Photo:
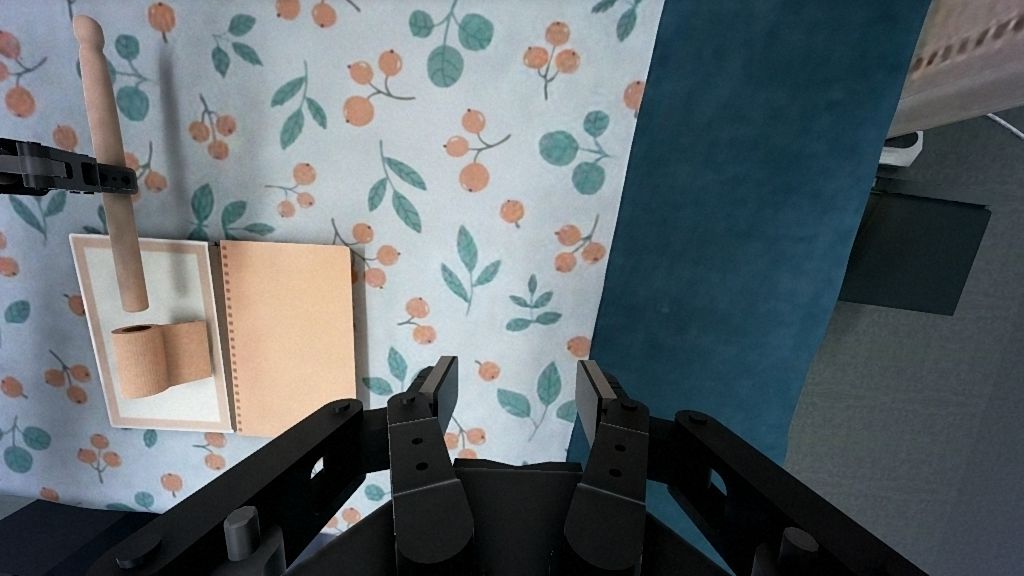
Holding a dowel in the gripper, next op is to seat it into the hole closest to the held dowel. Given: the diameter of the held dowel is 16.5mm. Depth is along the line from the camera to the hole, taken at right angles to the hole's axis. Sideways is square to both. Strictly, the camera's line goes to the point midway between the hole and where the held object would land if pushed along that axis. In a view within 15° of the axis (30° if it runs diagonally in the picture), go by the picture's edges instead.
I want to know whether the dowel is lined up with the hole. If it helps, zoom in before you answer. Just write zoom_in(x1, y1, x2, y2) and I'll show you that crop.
zoom_in(90, 250, 200, 360)
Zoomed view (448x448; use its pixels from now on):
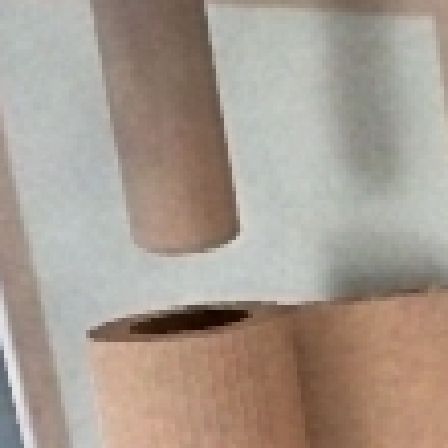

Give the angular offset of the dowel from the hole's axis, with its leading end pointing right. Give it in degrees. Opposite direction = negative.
1

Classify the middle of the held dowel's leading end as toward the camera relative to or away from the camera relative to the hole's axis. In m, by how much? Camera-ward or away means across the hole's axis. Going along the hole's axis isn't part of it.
Unclear from this view: somewhere between 0.0040 m toward and 0.0130 m away. I'd look again from closer, or from another side.
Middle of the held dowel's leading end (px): (190, 252)
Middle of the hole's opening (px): (191, 321)
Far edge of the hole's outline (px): (189, 311)
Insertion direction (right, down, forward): [-0.05, 0.98, 0.18]
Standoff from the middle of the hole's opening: 0.0154 m
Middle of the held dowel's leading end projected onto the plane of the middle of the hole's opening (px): (200, 318)
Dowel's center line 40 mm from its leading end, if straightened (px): (163, 74)
